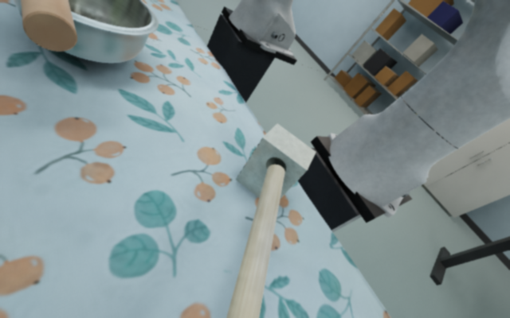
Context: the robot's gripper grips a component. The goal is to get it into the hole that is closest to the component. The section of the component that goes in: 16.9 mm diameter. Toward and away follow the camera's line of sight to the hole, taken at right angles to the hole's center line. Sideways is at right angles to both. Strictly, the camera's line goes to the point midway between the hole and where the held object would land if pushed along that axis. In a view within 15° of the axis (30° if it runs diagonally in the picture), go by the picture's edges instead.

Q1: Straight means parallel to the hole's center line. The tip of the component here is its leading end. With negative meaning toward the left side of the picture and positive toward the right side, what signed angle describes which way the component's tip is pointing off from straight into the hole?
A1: -14°

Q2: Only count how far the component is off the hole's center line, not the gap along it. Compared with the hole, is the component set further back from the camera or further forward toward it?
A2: Further forward

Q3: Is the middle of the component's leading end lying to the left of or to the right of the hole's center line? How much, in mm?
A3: 2.4 mm right

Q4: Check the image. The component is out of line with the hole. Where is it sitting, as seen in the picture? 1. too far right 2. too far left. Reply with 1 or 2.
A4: 1

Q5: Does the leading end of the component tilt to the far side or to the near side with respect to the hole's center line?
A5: near side

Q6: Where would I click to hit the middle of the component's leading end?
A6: (276, 170)

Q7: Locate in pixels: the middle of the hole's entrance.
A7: (275, 166)

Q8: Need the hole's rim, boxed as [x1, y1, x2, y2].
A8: [266, 157, 286, 176]

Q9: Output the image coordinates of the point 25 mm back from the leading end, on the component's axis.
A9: (272, 189)

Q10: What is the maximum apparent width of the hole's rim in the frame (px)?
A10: 22

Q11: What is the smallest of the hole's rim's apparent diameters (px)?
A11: 17

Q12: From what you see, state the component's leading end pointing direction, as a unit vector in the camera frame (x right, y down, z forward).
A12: [0.22, -0.59, 0.78]

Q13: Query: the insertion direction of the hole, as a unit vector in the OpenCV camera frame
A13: [0.42, -0.45, 0.79]

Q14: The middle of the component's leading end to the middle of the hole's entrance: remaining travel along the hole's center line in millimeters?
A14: 13.8 mm

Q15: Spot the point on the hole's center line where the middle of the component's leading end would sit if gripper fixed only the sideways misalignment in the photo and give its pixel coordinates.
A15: (271, 173)

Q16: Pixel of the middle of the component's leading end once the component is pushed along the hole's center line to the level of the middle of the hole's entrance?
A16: (280, 164)
